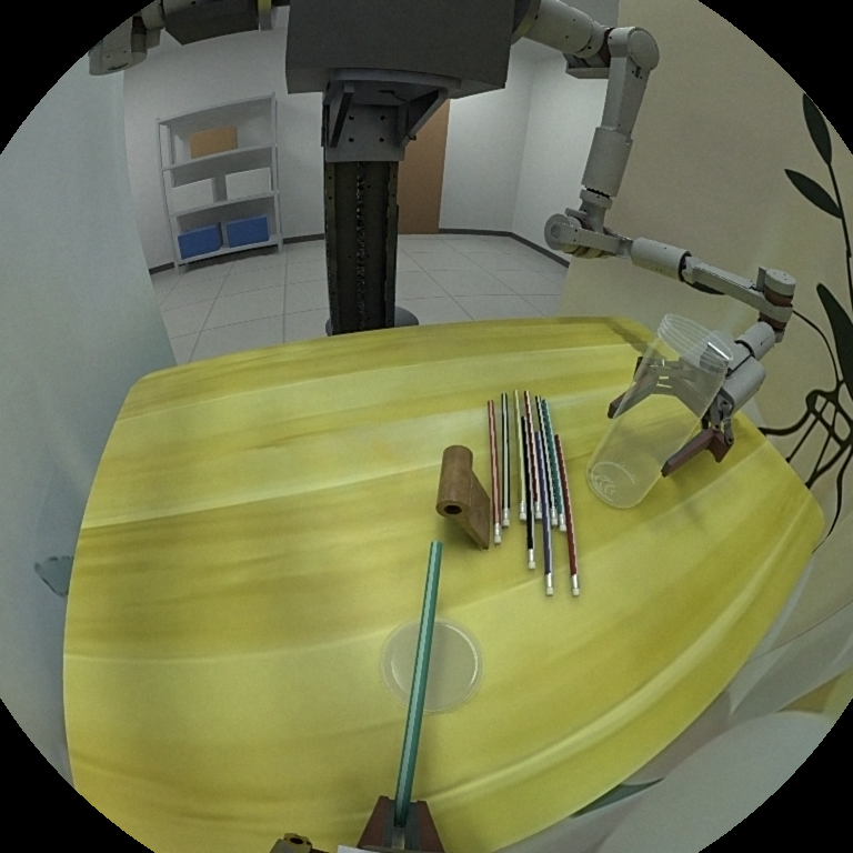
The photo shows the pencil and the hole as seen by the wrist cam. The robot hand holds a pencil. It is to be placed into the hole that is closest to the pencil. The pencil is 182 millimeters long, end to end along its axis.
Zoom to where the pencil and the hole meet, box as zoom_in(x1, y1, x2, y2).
zoom_in(370, 460, 520, 610)
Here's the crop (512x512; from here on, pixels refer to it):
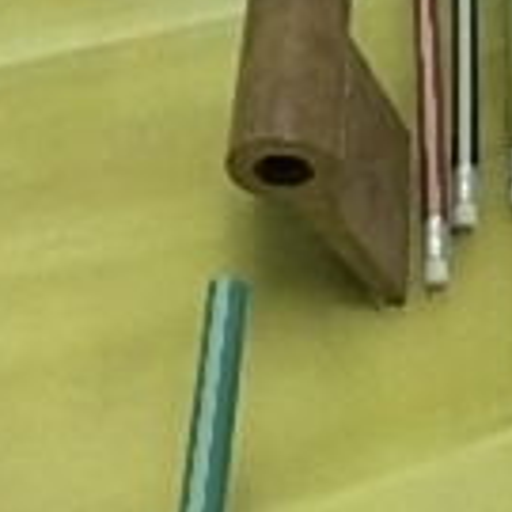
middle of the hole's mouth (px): (283, 171)
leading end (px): (228, 287)
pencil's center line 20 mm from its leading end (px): (217, 385)
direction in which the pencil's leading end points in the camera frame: [0.11, -0.64, 0.76]
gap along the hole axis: 31.9 mm
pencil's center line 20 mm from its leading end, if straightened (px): (215, 387)
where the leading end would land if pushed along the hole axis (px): (247, 143)
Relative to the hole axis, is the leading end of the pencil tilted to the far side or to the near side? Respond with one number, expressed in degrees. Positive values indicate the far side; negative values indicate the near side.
3
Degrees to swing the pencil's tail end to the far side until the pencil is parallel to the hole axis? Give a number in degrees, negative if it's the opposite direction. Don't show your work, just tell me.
3
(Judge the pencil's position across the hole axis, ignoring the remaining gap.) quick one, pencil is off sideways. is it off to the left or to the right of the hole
to the left
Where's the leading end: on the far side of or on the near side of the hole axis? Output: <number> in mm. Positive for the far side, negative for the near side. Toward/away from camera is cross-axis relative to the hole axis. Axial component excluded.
-8.5
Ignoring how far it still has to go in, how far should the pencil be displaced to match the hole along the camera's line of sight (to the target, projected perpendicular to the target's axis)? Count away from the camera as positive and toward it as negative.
+8.5 mm
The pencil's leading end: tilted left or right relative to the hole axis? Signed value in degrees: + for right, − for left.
-1
